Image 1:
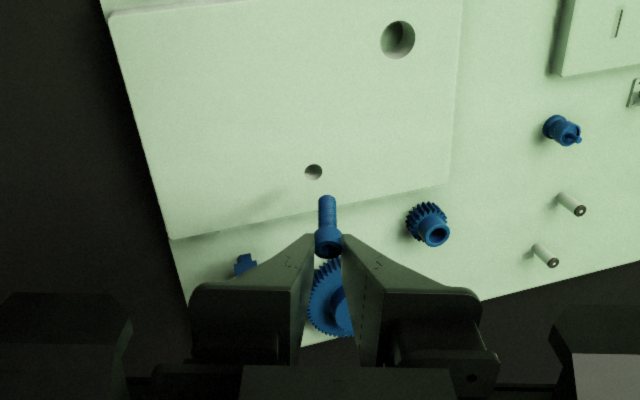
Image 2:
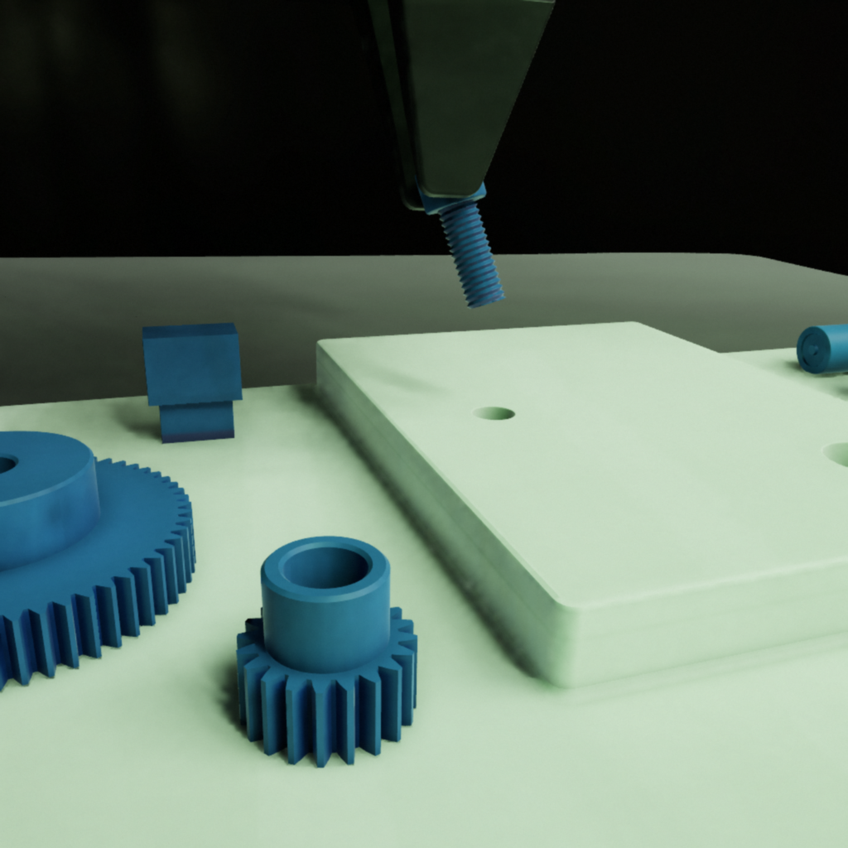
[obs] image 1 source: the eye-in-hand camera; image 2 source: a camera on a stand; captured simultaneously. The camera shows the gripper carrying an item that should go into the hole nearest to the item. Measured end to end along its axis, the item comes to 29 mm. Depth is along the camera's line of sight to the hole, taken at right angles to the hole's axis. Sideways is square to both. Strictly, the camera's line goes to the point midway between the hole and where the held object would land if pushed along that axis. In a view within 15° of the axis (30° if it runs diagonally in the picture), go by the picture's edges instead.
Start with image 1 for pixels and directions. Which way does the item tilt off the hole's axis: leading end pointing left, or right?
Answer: right
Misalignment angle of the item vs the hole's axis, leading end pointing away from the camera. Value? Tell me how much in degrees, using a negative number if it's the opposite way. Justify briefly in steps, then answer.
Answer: Leading end at [327, 200]
20 mm back along its center line: [328, 234]
If it were straight, that would be at [339, 224]
The difference has a component of 5.2 px away from the camera
At about 1.86 px/mm, that's 5.2 / 1.86 = 2.8 mm
Its back end leans asin(2.8 / 20) = 8° that way, so its leading end points towards the camera
Final answer: -8
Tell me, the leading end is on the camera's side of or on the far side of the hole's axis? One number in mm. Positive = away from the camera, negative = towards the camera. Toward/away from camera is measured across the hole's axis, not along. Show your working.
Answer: Image 1: leading end at [327, 200], hole at [313, 172]
Image 2: leading end at [487, 303], hole at [493, 412]
Let g be the gap along the axis, d the offset away from image 1's camera, and s the offset to the right in image 1
s ≈ -0.7 mm
In image 1 it looks 14.4 mm out along the axis: 0.51 g + 0.86 d = 14.4
In image 2 it looks 22.0 mm out along the axis: 0.95 g - 0.22 d - 0.22 s = 22.0
Solving: g = 23.6 mm, d = 2.7 mm
Final answer: 2.7
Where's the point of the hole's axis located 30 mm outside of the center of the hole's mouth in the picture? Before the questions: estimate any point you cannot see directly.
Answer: [330, 203]
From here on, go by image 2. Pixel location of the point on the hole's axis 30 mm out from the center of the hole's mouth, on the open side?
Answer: [500, 271]
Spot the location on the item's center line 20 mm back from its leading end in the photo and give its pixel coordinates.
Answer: [457, 207]
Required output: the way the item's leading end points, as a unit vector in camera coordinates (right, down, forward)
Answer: [0.30, 0.94, 0.15]
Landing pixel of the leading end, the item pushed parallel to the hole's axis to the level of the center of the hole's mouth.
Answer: [481, 414]
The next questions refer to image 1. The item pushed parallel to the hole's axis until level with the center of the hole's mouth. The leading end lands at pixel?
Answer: [314, 177]
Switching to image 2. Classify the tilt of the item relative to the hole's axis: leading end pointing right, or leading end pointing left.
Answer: right
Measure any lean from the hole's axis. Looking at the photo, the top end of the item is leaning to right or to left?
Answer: left
